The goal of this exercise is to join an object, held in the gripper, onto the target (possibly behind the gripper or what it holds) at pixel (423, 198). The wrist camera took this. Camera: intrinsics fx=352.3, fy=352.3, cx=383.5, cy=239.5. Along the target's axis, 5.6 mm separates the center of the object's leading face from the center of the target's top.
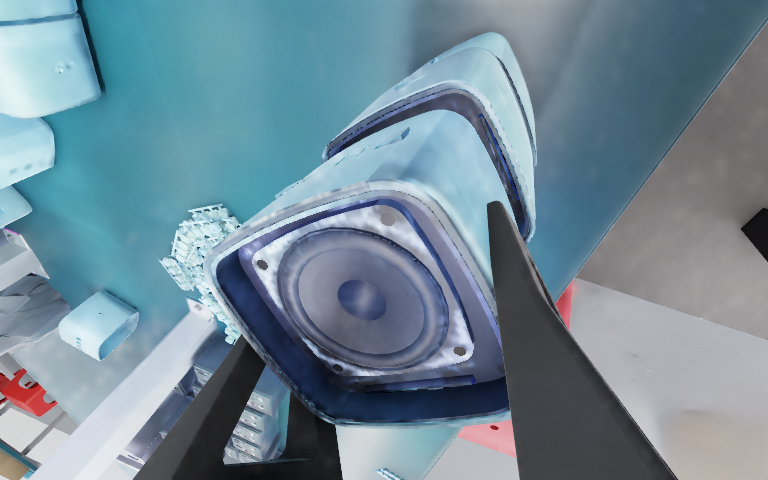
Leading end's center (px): (412, 220)
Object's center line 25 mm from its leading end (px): (396, 254)
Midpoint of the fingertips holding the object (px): (382, 248)
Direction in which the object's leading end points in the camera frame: [0.29, -0.50, 0.81]
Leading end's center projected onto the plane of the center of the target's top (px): (415, 213)
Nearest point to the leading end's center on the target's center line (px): (420, 205)
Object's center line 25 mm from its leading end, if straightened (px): (395, 260)
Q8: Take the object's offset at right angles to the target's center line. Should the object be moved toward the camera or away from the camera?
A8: toward the camera
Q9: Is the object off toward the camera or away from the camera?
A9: away from the camera
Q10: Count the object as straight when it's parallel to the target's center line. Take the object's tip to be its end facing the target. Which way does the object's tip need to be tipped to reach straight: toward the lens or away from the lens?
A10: Toward the lens, by 6°.
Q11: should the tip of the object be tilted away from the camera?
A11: no
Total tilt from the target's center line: 6 degrees
